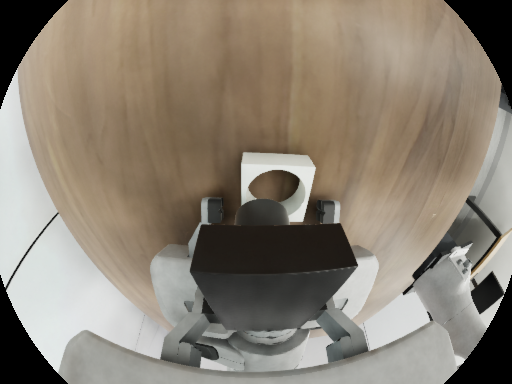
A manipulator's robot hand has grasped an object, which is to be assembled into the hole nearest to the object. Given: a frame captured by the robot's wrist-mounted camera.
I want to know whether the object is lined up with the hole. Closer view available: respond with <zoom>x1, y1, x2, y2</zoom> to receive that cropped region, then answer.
<zoom>180, 110, 400, 330</zoom>
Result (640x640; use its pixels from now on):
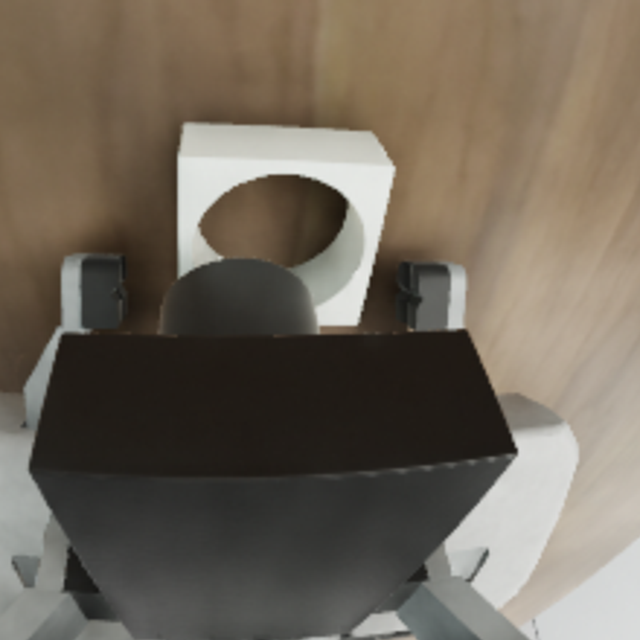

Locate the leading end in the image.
[237, 316]

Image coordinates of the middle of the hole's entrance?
[279, 251]

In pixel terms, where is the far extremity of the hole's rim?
[283, 316]

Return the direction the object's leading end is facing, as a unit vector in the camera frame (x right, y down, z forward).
[-0.01, -0.60, 0.80]

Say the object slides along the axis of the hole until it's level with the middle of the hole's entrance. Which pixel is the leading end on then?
[236, 290]

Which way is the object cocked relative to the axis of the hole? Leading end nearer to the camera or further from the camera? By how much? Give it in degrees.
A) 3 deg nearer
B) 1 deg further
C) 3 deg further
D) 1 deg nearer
A

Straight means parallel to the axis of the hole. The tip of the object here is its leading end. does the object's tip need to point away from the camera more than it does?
yes

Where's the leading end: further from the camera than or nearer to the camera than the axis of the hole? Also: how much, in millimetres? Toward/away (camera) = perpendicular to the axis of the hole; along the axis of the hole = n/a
10.3 mm further

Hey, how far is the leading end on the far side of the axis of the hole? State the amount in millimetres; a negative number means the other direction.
10.3

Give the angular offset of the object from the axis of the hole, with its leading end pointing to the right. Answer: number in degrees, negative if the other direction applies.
0

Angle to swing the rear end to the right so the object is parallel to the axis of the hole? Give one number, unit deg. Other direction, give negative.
0
